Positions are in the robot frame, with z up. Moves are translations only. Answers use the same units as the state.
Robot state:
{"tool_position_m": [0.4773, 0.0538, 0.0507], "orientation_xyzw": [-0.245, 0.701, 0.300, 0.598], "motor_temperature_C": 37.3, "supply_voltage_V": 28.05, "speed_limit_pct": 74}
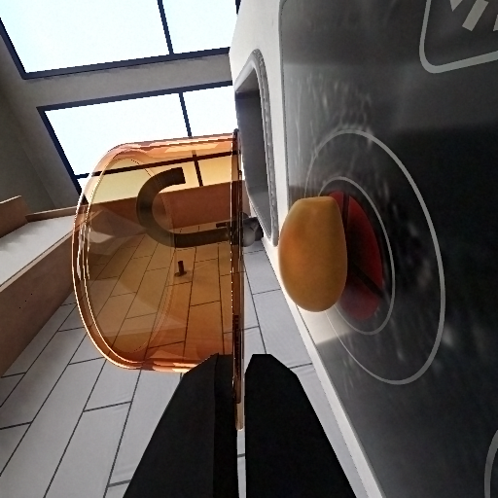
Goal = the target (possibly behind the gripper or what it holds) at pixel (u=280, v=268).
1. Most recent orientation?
[-0.245, 0.701, 0.300, 0.598]
